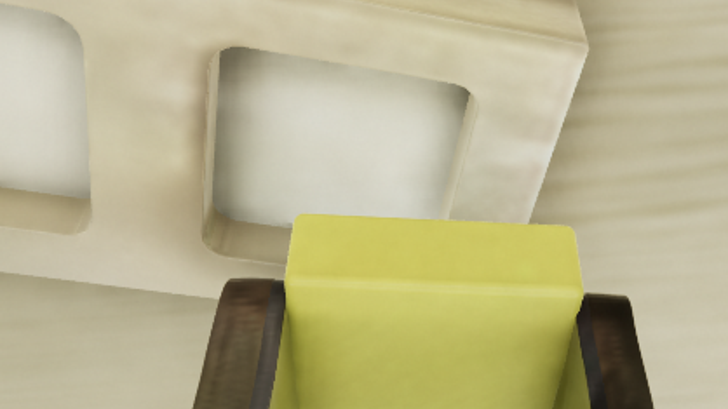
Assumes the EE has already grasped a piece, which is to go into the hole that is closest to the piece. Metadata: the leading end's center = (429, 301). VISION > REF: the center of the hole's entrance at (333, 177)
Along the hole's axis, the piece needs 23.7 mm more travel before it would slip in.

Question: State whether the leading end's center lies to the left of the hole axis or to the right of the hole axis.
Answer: right

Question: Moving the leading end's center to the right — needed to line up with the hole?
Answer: no

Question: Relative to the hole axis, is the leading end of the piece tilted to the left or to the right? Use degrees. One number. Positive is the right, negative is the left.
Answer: 1
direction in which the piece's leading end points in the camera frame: [-0.03, -0.73, 0.69]
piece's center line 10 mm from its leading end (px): (429, 365)

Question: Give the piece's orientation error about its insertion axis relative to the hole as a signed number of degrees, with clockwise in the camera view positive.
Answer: -8°

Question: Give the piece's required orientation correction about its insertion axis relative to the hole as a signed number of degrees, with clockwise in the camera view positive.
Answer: 8°
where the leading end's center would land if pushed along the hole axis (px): (427, 187)

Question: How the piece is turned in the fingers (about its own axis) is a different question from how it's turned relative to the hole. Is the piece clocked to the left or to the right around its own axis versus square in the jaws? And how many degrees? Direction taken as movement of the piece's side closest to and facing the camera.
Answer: 1° right

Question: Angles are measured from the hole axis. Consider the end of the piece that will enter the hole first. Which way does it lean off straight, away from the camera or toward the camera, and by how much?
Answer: Toward the camera, 5°

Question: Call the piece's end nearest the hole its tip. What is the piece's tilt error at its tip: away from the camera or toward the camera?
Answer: The tip is off by 5° toward the camera.

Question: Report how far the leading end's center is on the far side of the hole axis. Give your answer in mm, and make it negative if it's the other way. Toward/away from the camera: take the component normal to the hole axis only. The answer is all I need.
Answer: 1
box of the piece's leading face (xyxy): [294, 208, 575, 376]
